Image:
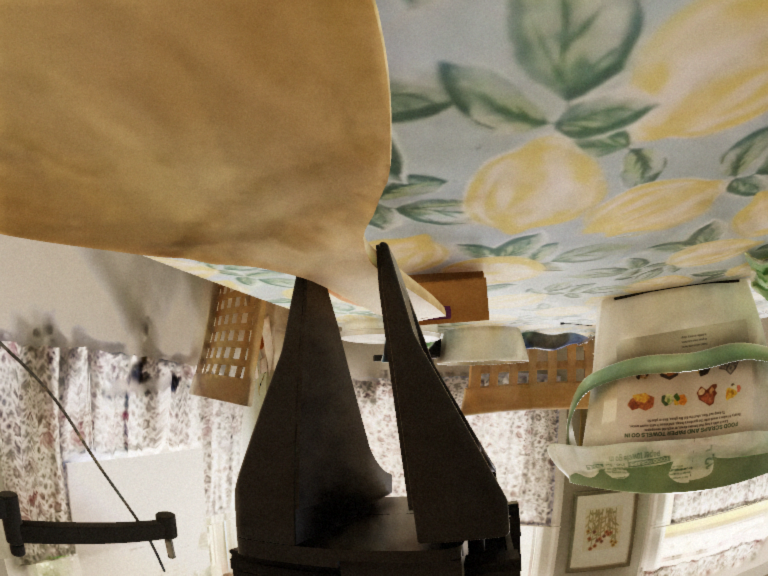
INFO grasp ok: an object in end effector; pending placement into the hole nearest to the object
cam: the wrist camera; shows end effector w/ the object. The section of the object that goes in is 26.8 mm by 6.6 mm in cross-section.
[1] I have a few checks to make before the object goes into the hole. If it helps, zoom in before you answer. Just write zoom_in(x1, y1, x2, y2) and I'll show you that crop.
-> zoom_in(380, 270, 480, 370)
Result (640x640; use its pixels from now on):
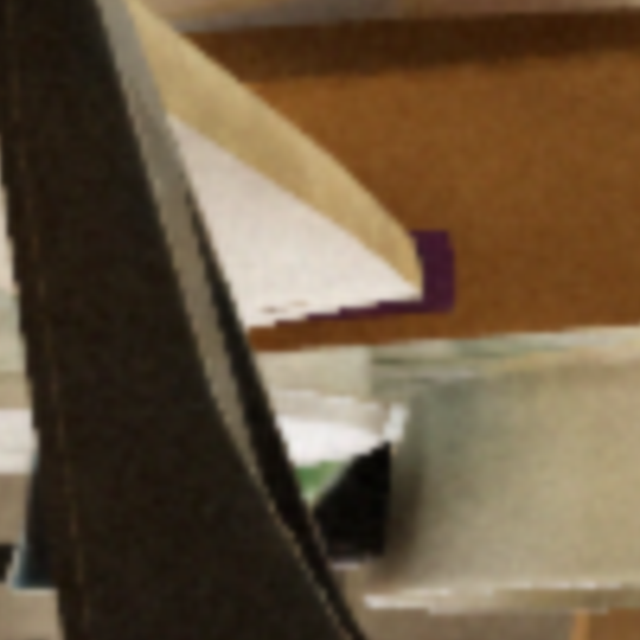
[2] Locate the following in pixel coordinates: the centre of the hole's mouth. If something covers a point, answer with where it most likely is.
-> (294, 278)
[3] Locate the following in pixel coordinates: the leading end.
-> (302, 288)
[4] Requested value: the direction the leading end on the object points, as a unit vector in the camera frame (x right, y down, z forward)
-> [0.27, 0.15, 0.95]
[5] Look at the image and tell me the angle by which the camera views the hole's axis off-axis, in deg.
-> 5.8
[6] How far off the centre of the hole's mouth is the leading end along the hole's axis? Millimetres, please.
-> Can't tell exactly from nearly end-on: roughly 0 to 14 mm. A side view would settle it.
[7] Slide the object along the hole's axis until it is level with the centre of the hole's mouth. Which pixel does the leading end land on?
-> (309, 286)
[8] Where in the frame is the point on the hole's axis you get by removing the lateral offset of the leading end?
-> (286, 280)
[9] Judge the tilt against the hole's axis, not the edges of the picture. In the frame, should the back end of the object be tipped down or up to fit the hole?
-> down
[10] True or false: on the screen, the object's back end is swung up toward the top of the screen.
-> True
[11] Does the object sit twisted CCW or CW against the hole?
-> It sits twisted 7.4° CCW.
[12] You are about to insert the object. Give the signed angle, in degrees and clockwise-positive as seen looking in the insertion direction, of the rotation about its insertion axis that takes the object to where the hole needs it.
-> +7.4°
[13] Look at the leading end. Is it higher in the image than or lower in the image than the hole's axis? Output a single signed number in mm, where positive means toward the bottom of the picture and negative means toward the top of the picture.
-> 0.8
